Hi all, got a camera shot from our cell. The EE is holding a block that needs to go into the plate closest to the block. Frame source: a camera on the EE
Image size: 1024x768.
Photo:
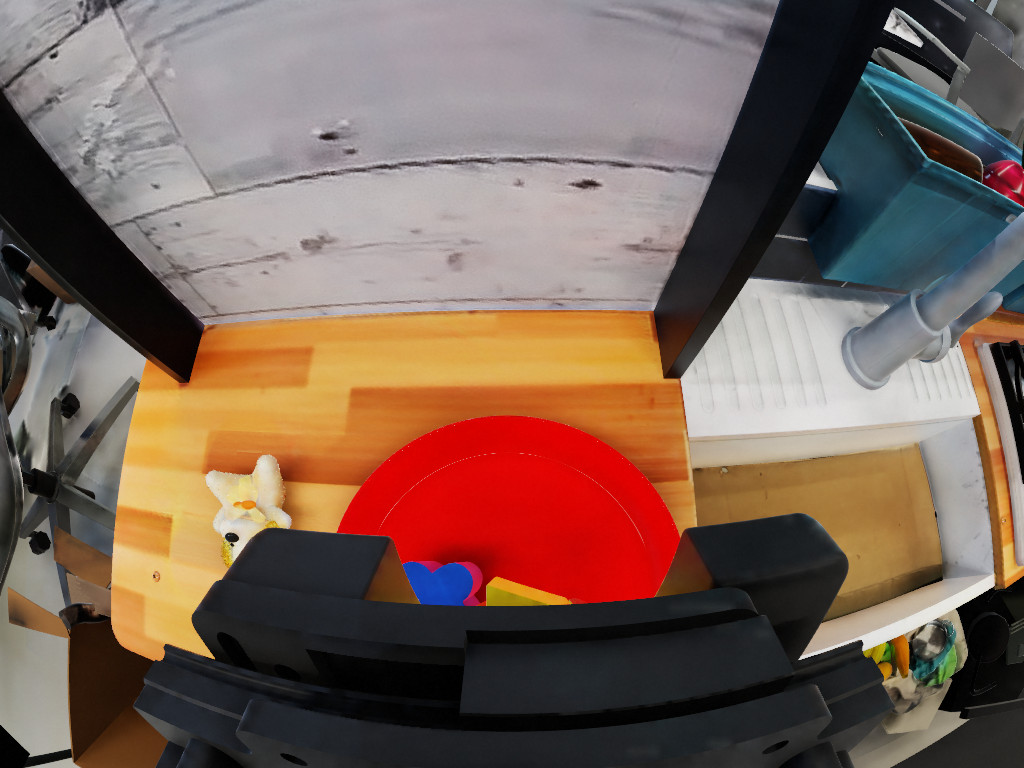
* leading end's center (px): (531, 635)
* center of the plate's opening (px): (505, 595)
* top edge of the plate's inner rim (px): (506, 418)
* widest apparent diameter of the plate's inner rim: 355 px
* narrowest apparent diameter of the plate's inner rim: 339 px
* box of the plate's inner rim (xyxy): [330, 418, 685, 760]
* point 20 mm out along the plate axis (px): (504, 599)
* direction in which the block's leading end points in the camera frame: [0.03, 0.36, 0.93]
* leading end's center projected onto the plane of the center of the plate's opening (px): (529, 619)

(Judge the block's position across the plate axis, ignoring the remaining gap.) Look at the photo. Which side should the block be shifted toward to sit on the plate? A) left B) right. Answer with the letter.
A

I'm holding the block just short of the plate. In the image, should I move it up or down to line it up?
up
